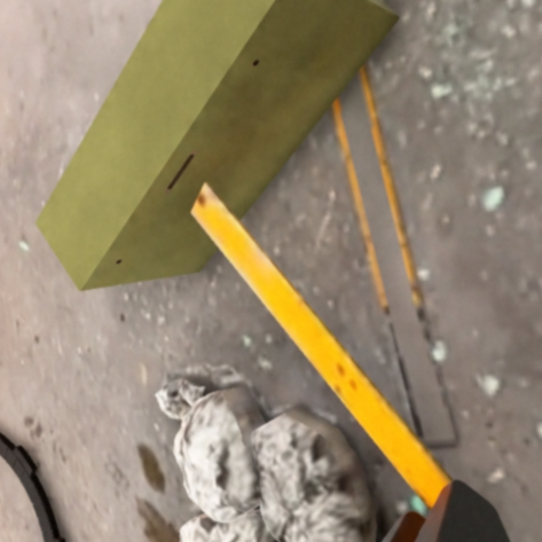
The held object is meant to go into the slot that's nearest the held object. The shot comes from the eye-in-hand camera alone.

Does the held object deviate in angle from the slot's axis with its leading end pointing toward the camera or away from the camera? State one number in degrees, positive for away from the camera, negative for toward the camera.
-1.4
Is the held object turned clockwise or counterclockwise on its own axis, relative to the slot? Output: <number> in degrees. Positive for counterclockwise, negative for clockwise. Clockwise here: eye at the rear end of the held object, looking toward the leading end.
14.3
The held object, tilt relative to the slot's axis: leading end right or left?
left
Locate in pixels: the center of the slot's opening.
[180, 172]
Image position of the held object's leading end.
[198, 196]
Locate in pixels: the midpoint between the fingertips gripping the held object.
[447, 515]
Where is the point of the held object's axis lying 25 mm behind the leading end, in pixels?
[256, 268]
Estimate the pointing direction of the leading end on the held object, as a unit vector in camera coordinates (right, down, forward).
[-0.62, -0.73, 0.28]
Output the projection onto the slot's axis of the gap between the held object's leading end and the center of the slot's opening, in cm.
0.82 cm
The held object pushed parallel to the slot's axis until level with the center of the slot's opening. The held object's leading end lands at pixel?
[181, 174]
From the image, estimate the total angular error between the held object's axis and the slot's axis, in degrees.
2.2°
